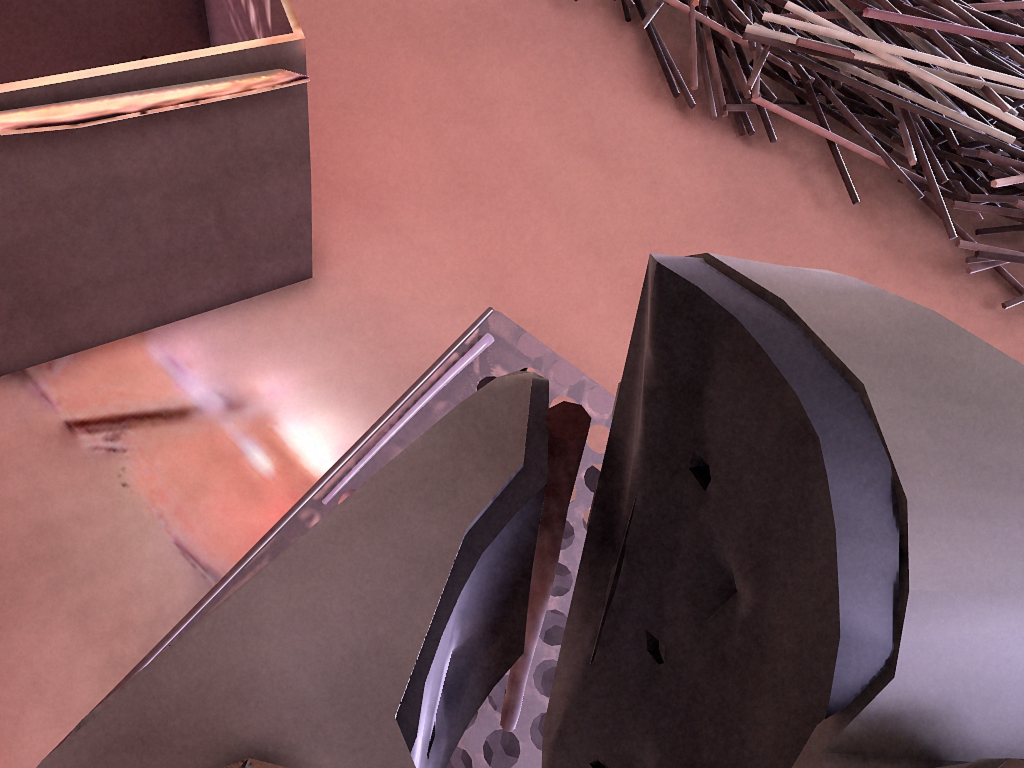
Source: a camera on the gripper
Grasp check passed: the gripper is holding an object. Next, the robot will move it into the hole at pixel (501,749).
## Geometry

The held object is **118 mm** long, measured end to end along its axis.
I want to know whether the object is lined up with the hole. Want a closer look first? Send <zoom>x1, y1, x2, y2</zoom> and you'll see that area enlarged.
<zoom>450, 648, 570, 768</zoom>
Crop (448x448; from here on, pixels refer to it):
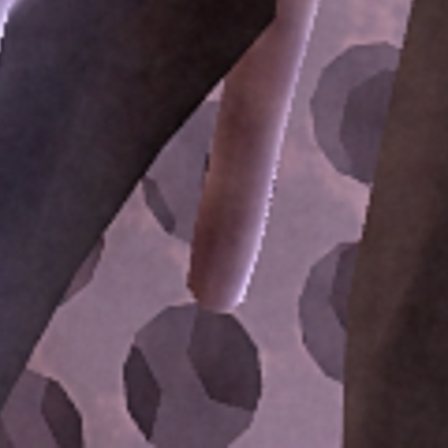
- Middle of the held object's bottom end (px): [217, 280]
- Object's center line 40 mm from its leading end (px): [254, 94]
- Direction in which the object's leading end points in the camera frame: [-0.04, 0.55, 0.83]
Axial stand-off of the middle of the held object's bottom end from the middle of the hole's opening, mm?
Hard to tell when looking along the axis: roughly 0 to 19 mm. A look from the side would settle it.
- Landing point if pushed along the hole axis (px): [185, 293]
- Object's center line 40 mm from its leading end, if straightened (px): [372, 219]
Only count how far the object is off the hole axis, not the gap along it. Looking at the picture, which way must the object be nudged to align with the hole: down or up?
Down
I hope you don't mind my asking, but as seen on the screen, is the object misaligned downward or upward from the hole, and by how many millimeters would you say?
Upward, 4.5 mm
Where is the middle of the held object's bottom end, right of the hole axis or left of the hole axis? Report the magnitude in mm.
Left, 0.5 mm
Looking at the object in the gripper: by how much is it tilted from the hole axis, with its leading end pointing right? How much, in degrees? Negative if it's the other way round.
7
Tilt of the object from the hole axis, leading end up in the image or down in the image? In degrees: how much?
Down, 7°
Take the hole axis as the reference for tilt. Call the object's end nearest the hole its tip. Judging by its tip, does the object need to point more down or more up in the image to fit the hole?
up
